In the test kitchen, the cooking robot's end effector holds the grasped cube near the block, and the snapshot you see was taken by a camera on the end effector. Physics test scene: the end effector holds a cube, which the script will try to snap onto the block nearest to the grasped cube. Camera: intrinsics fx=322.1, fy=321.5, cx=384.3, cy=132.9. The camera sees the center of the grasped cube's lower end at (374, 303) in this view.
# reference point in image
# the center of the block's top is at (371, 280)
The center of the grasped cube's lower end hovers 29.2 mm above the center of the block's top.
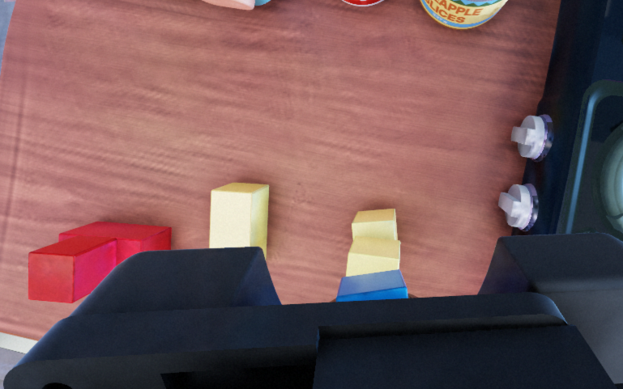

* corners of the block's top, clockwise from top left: (347, 252), (400, 258), (395, 308), (342, 301)
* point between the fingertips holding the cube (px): (371, 303)
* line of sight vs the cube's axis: 18°
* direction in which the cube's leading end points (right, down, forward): [-0.06, 0.17, 0.98]
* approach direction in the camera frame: [0.05, -0.03, 1.00]
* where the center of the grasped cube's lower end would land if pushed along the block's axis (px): (378, 275)
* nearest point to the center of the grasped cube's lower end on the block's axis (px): (366, 309)
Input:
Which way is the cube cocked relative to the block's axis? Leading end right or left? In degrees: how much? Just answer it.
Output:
left, 4°
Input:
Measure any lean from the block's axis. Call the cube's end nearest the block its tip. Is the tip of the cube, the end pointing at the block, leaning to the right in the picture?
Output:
No
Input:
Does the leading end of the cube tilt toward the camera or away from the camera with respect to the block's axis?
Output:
away
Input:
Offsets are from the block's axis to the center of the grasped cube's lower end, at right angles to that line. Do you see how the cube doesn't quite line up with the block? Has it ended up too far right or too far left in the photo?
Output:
It's ended up too far right.
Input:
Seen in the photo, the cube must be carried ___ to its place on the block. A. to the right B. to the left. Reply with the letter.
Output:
B
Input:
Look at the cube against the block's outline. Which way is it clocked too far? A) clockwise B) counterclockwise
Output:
B
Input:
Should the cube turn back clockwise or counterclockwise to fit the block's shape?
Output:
clockwise
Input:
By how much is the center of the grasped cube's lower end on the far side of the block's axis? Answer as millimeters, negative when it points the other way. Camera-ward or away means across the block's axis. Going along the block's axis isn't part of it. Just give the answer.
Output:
-4
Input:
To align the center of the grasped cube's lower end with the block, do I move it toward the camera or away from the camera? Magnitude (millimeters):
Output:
away, 4 mm
